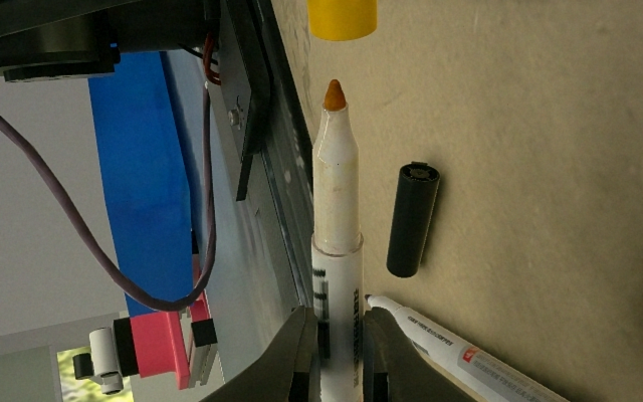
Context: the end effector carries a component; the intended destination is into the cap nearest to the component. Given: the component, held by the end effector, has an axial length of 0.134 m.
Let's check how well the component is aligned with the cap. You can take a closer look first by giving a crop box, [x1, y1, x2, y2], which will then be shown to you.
[170, 0, 470, 300]
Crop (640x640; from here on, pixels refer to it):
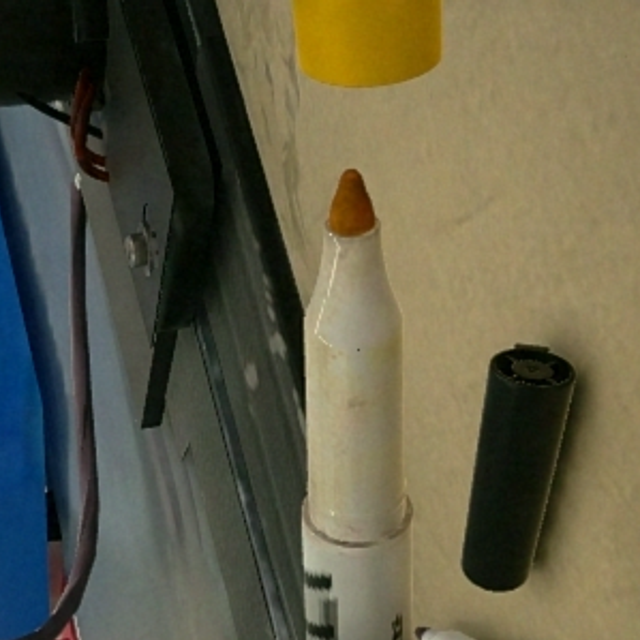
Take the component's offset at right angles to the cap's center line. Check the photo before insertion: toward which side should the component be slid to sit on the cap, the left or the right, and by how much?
The right, 2.0 mm
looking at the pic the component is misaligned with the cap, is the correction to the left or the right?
to the right
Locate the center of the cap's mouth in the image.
[370, 58]
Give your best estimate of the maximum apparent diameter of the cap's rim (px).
124 px
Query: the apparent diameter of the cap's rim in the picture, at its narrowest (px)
48 px
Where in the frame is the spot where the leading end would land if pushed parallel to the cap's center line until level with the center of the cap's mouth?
[345, 94]
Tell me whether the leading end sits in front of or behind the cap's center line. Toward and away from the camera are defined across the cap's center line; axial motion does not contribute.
In front
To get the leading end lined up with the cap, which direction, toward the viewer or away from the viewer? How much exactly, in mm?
Away, 6.2 mm
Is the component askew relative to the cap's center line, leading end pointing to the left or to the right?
Right
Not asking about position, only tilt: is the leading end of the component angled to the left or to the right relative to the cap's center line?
Right
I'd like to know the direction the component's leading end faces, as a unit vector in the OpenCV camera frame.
[-0.03, -0.78, -0.63]
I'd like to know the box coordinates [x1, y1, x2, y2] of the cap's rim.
[309, 35, 433, 84]
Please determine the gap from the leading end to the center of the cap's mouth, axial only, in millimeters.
6.0 mm
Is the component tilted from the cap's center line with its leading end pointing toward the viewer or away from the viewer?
Toward
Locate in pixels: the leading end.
[351, 170]
